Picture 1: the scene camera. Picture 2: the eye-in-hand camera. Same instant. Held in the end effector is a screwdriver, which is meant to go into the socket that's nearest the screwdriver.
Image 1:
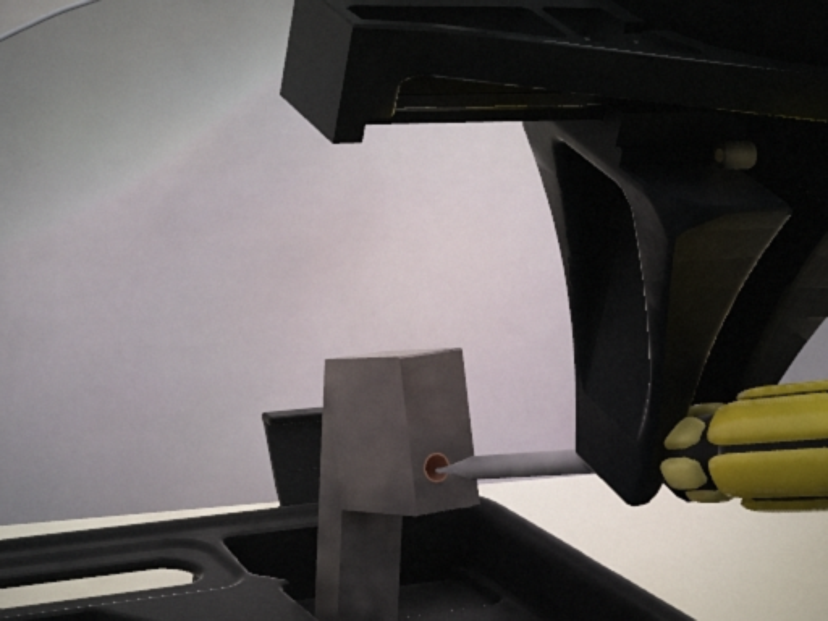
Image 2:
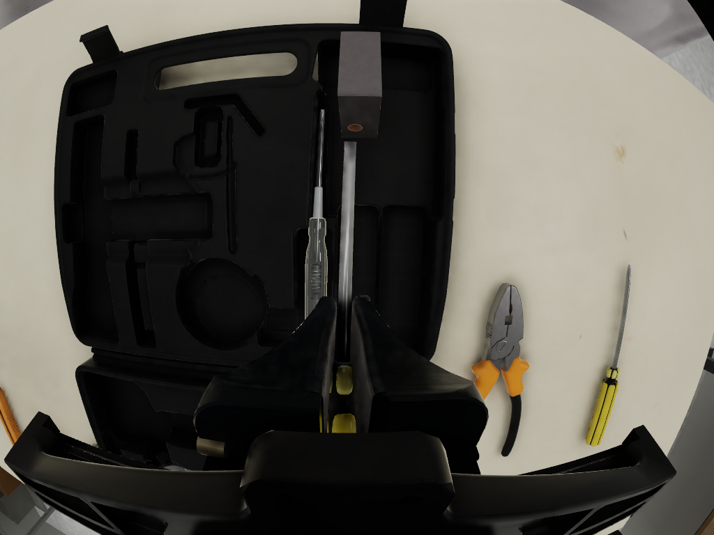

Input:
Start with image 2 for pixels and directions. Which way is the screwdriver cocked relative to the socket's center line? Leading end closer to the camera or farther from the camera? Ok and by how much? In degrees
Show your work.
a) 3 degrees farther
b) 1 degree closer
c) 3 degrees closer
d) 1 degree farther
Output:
If it were straight, the screwdriver would be seen about 63° from end-on
It's seen about 60° from end-on
Its tail end leans 63 - 60 = 3° closer to the camera, so its leading end points farther from the camera
Answer: a
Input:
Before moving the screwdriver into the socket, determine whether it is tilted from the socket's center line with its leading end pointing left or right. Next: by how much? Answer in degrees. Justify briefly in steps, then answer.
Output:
Leading end at (350, 142)
50 mm back along its center line: (346, 256)
If it were straight, that would be at (348, 257)
The difference has a component of 1.7 px left
At about 2.58 px/mm, that's 1.7 / 2.58 = 0.7 mm
Its tail end leans asin(0.7 / 50) = 1° that way, so its leading end points right
Answer: right, 1 degree
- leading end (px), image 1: (445, 469)
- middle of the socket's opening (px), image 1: (436, 467)
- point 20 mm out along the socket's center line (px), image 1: (484, 469)
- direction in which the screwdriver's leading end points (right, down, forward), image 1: [-0.48, 0.09, 0.87]
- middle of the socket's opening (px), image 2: (355, 127)
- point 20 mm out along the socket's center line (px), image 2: (354, 169)
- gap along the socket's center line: 7.2 mm
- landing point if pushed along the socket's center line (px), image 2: (350, 127)
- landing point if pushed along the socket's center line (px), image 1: (429, 468)
